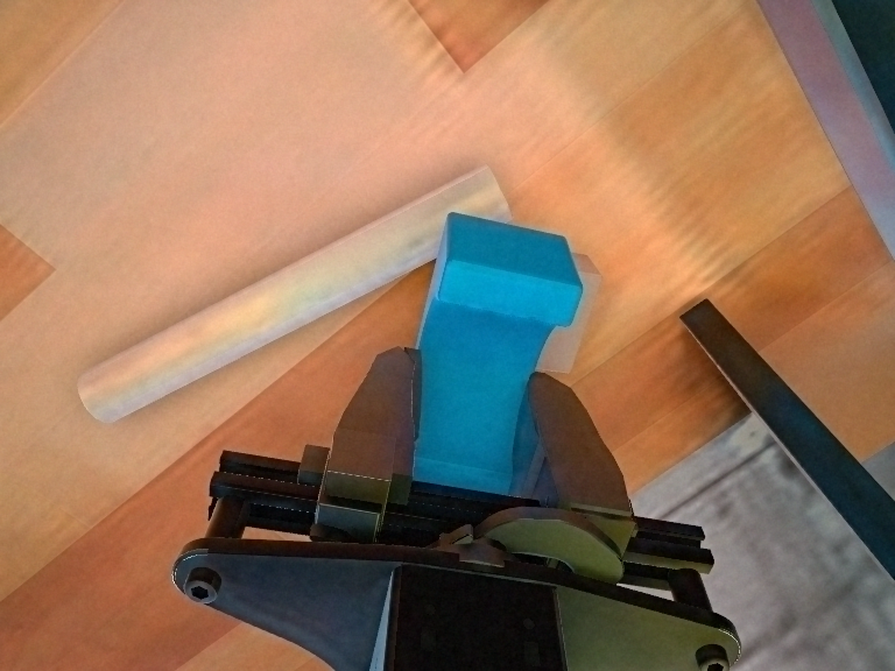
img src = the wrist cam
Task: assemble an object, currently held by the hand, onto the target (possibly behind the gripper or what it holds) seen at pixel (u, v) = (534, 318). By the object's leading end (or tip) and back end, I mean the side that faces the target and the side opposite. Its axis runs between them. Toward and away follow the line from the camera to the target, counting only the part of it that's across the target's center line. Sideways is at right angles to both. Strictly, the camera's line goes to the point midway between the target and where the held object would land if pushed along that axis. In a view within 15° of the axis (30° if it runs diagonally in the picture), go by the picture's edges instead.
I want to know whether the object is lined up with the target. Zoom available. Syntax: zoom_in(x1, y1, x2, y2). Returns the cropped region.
zoom_in(300, 90, 750, 540)
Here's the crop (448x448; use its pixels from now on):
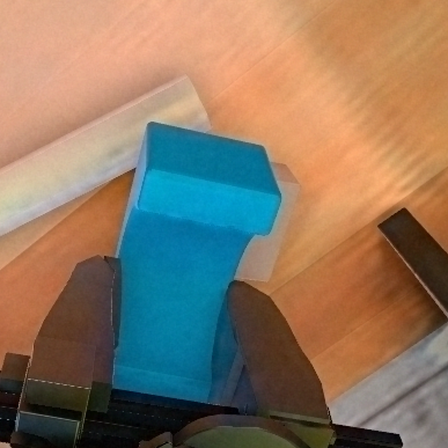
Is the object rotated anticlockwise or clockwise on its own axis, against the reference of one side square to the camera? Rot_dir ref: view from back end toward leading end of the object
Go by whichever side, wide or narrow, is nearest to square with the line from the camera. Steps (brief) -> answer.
Across its leading end, its midline runs from (121, 229) to (231, 252)
Square to the camera, that would run from (120, 244) to (233, 237)
So it's rolled about 17° clockwise
So: Clockwise
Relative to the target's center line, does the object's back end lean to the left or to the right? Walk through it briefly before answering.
Leading end at (176, 240)
20 mm back along its center line: (179, 281)
If it were straight, that would be at (190, 281)
The difference has a component of 10.3 px to the left
At about 4.32 px/mm, that's 10.3 / 4.32 = 2.4 mm
Its back end leans asin(2.4 / 20) = 7° that way, so its leading end points to the right
So: Left
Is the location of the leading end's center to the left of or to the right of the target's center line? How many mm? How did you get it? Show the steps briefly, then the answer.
Leading end at (176, 240), target at (233, 227)
Gap along the axis ≈ 3.1 mm
Pushed straight on, it lands at (174, 235)
Its miss has a component of 57.1 px to the left
Scale that way ≈ 3.88 px/mm
Offset = 57.1 / 3.88 = 14.7 mm
So: 14.7 mm left
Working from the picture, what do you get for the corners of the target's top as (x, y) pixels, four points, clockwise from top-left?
(192, 166), (303, 183), (270, 283), (166, 270)
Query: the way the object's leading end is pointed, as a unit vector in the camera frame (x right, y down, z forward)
[0.01, -0.48, 0.88]
